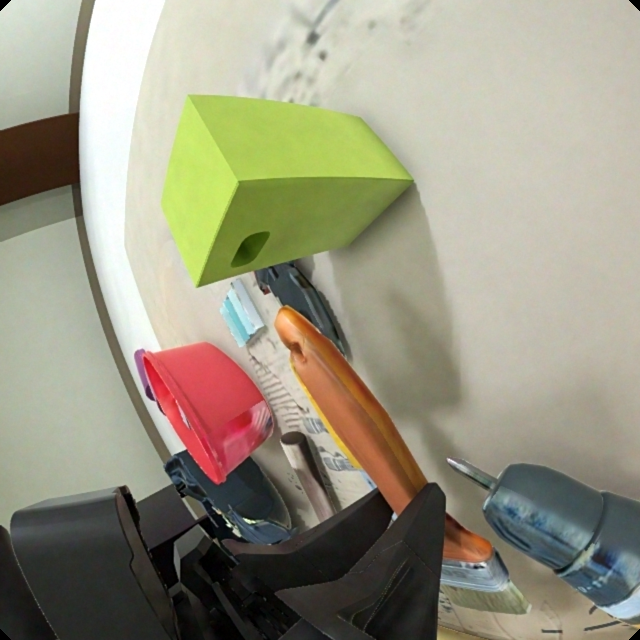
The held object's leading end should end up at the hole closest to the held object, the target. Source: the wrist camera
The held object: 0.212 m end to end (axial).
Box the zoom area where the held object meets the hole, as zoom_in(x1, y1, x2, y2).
zoom_in(200, 190, 510, 500)
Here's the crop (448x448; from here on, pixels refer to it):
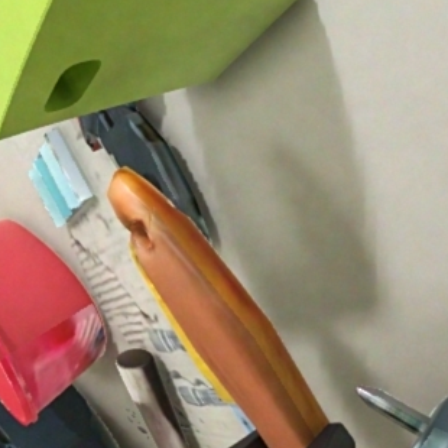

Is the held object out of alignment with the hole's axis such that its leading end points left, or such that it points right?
Left

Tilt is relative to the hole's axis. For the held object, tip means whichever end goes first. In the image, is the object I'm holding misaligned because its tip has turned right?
No

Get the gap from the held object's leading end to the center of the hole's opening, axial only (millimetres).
25.2 mm

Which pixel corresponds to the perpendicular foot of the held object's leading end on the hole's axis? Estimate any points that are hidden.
(115, 166)

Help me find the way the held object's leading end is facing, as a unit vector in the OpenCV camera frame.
[-0.55, -0.83, 0.06]

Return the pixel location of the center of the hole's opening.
(71, 87)

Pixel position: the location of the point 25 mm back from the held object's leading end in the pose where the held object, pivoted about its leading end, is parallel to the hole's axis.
(164, 252)

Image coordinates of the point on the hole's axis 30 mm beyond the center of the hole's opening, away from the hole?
(124, 182)

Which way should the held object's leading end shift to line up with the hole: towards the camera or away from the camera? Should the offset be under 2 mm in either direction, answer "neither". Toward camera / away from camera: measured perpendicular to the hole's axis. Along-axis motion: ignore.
Towards

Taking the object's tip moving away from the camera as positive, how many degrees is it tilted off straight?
-2.8°

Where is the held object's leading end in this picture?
(117, 171)

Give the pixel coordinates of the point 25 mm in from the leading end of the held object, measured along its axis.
(169, 249)
